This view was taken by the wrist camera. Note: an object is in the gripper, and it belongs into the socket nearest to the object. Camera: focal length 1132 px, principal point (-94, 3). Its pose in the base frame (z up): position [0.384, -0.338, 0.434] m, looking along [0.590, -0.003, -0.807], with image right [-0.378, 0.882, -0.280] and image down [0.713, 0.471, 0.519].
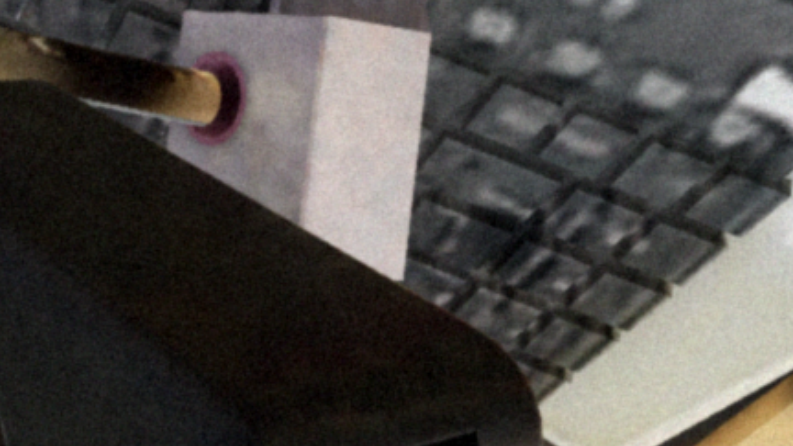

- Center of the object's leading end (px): (204, 99)
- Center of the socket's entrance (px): (212, 98)
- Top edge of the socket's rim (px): (217, 58)
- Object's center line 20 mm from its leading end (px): (100, 77)
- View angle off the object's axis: 54 deg
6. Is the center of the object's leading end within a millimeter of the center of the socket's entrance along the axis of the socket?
No
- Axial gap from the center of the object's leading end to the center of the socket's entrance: 4.1 mm
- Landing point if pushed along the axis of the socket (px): (224, 101)
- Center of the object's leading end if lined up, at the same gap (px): (193, 95)
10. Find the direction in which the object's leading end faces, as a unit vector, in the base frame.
[0.01, 0.90, -0.44]
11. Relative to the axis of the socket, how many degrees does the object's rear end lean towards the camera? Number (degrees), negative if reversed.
-3
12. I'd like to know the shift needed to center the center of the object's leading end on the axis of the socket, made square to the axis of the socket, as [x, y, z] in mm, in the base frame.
[1.7, -1.2, -2.0]
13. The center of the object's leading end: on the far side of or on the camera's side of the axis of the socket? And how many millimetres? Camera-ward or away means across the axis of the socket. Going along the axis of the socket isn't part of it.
2.9 mm to the camera's side
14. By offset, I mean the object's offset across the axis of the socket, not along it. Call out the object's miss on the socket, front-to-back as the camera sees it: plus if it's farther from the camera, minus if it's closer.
-2.9 mm
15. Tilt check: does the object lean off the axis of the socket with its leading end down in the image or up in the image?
Down
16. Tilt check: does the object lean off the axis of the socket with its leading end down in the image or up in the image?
Down
